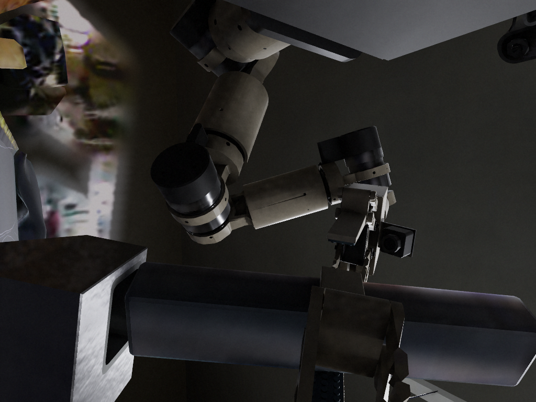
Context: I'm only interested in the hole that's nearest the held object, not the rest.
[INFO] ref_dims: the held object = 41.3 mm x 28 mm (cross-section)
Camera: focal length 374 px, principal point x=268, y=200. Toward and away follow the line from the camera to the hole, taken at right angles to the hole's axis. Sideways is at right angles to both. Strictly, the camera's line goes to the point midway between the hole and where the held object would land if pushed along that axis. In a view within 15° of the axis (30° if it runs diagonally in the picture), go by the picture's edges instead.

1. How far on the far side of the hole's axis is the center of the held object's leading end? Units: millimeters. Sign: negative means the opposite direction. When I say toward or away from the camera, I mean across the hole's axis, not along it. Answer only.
-1.7
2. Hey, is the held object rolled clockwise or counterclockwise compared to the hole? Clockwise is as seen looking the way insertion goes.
Counterclockwise
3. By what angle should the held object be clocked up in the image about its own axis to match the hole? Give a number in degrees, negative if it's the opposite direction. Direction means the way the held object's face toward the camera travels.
18
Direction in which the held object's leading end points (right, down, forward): [-0.99, -0.10, -0.05]
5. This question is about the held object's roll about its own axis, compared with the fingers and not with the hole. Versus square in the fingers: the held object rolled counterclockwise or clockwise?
Counterclockwise
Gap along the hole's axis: 4.9 mm
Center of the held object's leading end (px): x=134, y=307
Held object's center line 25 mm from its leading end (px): x=183, y=311
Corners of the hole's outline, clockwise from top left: x=113, y=287, x=139, y=266, x=131, y=337, x=104, y=368
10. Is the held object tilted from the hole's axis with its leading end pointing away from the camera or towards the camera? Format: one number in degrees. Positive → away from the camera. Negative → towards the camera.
-4
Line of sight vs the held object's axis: 75 degrees
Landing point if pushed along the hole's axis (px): x=124, y=305
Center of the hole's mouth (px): x=123, y=314
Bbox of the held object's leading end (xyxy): [122, 260, 143, 355]
